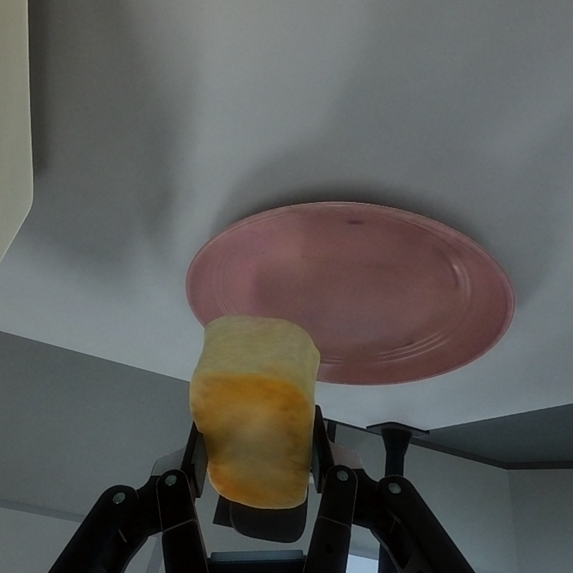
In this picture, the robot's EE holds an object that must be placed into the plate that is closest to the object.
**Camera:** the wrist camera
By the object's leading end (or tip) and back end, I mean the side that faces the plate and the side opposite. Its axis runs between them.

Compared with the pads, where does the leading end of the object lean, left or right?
Right

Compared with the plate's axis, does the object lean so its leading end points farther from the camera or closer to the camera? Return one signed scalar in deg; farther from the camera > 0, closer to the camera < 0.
+27.4

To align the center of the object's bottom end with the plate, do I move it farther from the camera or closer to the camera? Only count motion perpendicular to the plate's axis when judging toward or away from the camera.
Farther

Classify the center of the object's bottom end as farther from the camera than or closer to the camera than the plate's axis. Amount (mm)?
Closer, 14.3 mm
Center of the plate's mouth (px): (328, 331)
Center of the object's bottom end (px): (263, 395)
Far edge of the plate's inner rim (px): (312, 379)
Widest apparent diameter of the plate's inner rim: 318 px
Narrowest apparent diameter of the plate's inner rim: 171 px
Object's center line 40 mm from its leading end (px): (246, 454)
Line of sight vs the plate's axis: 59.9 degrees
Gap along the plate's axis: 57.6 mm
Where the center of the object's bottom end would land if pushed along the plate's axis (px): (281, 312)
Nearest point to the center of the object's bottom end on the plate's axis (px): (317, 412)
